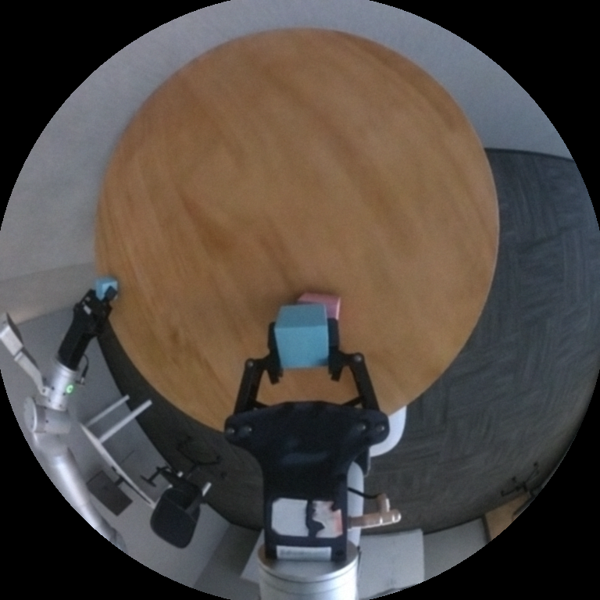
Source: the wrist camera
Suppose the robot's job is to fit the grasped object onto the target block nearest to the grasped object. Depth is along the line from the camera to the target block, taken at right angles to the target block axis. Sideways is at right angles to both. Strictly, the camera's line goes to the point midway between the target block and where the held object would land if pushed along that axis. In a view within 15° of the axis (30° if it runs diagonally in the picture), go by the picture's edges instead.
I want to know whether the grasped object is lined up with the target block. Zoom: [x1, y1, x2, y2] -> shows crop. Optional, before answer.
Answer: [270, 290, 370, 390]
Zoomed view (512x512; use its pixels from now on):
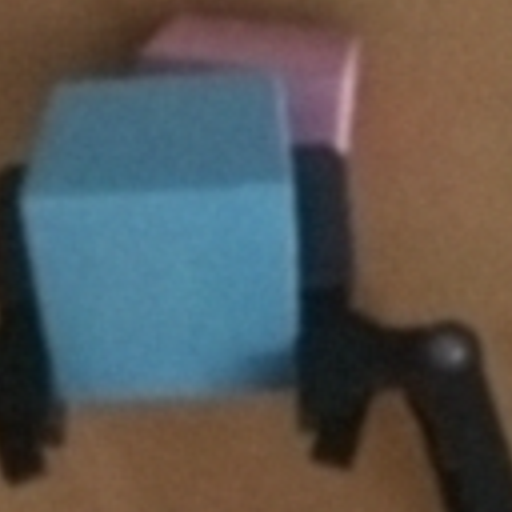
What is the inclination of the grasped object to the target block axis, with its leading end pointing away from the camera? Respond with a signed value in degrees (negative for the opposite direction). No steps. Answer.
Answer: -5
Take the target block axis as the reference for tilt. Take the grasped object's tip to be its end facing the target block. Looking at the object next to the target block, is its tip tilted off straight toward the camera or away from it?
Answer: Its tip is tilted off toward the camera.
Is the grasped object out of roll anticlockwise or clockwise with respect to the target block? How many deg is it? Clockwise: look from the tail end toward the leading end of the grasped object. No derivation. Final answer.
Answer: anticlockwise, 7°
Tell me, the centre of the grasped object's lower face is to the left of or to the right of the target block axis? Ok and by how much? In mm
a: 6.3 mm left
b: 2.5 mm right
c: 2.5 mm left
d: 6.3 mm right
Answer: a
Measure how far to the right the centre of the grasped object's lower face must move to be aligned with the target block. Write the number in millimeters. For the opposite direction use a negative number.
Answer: 6.3
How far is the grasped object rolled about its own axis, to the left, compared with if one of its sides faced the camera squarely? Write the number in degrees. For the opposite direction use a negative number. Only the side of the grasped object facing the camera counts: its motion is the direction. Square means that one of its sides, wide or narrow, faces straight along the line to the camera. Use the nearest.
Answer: 8
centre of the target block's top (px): (231,164)
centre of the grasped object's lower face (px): (174,173)
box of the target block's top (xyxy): [124, 51, 348, 274]
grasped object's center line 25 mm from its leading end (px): (167,277)
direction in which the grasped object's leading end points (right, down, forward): [0.05, -0.40, 0.91]
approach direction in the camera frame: [0.23, -0.22, 0.95]
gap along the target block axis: 6.4 mm
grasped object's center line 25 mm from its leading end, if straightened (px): (129,241)
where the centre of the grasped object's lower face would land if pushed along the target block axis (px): (184,158)
